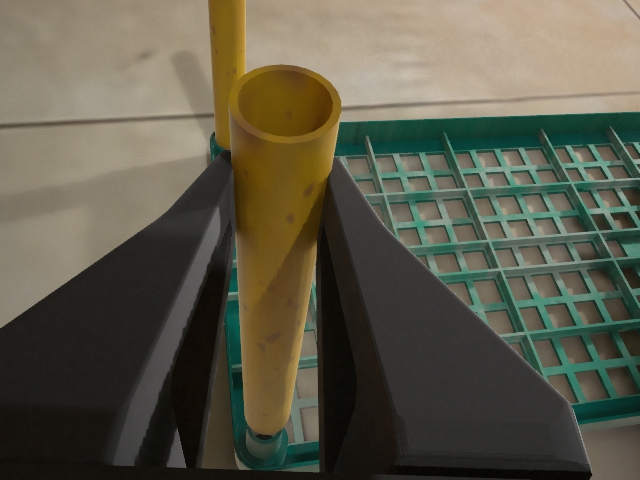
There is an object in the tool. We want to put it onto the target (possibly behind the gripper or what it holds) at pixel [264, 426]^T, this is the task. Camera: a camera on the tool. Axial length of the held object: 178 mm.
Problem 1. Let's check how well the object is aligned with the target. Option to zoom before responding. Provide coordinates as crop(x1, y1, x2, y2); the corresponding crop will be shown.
crop(200, 350, 330, 480)
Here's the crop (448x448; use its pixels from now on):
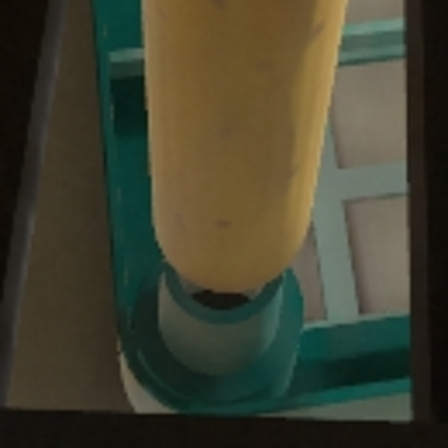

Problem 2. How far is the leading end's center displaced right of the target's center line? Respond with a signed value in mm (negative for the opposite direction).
0.4

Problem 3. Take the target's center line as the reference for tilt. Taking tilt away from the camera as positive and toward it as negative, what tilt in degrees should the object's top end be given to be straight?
+2°

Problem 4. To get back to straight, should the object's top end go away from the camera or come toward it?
Away

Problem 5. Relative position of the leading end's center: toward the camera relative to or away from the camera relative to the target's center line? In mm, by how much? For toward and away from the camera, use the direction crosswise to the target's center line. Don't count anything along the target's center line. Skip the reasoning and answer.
Away, 4.7 mm

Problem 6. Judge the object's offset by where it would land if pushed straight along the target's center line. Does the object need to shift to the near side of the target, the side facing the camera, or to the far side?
near

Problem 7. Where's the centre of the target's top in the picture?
[223, 262]

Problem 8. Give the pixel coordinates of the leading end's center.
[231, 213]

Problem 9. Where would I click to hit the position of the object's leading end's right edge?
[309, 219]

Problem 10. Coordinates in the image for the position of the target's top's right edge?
[285, 267]

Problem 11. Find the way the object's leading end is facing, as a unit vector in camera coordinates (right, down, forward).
[-0.10, 0.55, 0.83]

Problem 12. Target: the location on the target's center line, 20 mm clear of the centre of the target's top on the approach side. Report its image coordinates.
[229, 209]

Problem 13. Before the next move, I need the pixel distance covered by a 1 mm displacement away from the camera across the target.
7.9

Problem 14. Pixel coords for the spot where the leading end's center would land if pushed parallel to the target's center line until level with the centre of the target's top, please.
[230, 226]
